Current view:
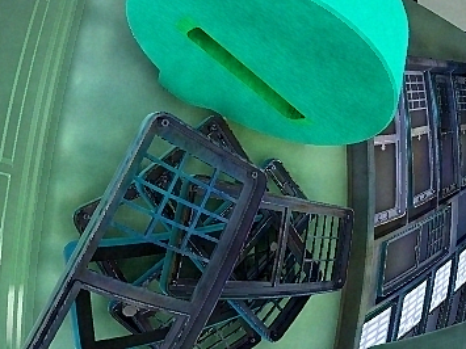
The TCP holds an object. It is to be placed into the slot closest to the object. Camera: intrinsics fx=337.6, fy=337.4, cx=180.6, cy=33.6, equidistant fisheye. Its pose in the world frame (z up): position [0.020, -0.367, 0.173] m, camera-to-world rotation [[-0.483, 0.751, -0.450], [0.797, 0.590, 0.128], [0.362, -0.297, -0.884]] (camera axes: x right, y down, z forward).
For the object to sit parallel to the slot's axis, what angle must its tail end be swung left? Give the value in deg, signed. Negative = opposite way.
+5
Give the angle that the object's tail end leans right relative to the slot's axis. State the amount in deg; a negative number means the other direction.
+5
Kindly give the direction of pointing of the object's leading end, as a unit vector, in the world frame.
[-1.00, -0.07, -0.05]
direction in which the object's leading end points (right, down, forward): [0.41, -0.77, 0.48]
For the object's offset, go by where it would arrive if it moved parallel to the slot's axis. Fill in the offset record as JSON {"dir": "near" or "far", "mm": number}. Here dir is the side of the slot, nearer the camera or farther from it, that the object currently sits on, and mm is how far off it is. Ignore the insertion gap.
{"dir": "far", "mm": 5}
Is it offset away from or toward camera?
Away
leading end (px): (215, 143)
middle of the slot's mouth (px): (249, 78)
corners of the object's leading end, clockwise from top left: (153, 109), (163, 107), (270, 171), (257, 170)
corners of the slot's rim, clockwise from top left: (183, 33), (198, 26), (306, 118), (288, 119)
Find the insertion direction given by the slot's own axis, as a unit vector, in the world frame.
[-1.00, 0.00, 0.00]
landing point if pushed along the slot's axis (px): (246, 83)
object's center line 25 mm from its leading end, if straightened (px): (181, 205)
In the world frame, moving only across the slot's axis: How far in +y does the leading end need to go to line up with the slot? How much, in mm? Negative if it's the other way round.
-2
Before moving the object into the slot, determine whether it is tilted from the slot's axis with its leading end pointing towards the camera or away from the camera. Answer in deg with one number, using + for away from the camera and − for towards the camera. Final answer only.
+1
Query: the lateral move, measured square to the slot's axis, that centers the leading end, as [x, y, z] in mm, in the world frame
[0.0, -1.9, 4.8]
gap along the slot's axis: 26 mm
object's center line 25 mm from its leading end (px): (187, 207)
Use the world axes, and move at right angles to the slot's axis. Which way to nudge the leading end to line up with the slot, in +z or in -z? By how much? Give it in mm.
+z, 5 mm
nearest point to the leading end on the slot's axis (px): (217, 141)
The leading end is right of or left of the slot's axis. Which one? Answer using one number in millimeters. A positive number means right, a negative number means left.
0
